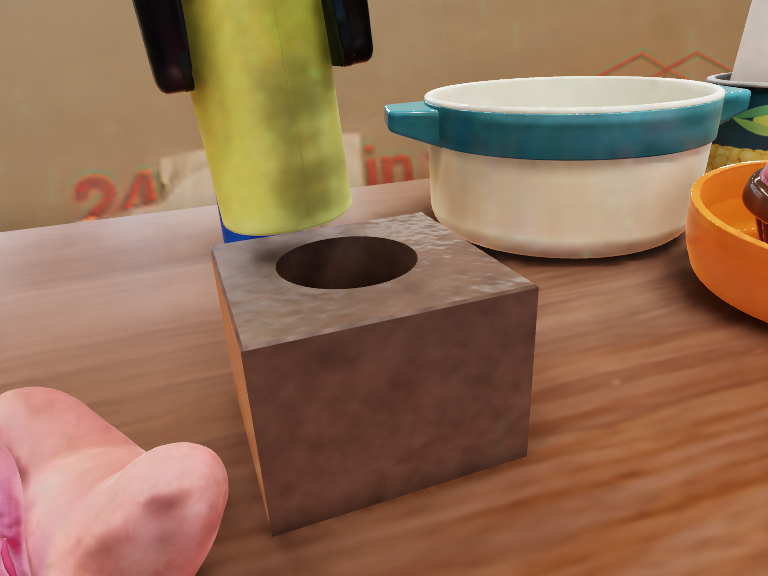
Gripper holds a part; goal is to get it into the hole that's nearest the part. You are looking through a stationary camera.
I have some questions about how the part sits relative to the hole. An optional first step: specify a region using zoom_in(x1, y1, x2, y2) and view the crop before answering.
zoom_in(160, 0, 570, 410)
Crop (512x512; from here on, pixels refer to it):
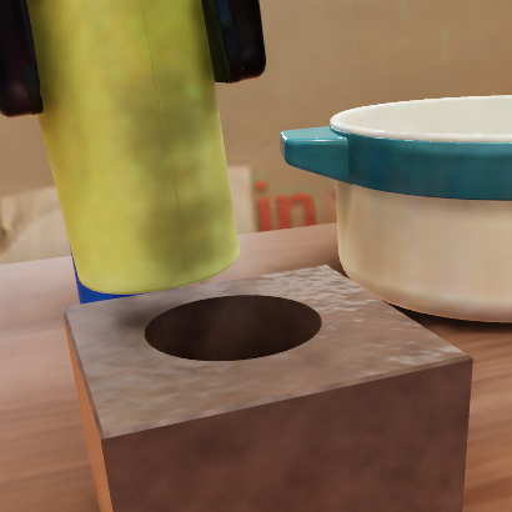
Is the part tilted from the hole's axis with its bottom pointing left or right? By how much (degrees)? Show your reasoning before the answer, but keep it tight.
Bottom at (160, 265)
30 mm back along its center line: (126, 96)
If it were straight, that would be at (140, 94)
The difference has a component of 13.2 px left
At about 6.01 px/mm, that's 13.2 / 6.01 = 2.2 mm
Its top leans asin(2.2 / 30) = 4° that way, so its bottom points right
So: right, 4°
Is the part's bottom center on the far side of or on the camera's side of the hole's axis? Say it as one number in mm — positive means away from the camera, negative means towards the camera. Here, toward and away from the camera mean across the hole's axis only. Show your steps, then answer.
Bottom at (160, 265), hole at (233, 324)
Gap along the axis ≈ 9.2 mm
Pushed straight in, it lands at (166, 312)
Its miss has a component of 18.4 px away from the camera
Scale that way ≈ 1.9 px/mm
Offset = 18.4 / 1.9 = 9.7 mm
So: 9.7
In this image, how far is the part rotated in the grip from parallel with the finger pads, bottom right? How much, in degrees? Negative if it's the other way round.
0
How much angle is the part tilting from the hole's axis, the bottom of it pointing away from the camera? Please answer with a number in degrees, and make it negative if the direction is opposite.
1
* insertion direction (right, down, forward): [0.05, 0.91, 0.41]
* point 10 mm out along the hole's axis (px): (229, 271)
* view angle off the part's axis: 73°
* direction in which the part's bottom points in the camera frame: [0.12, 0.89, 0.44]
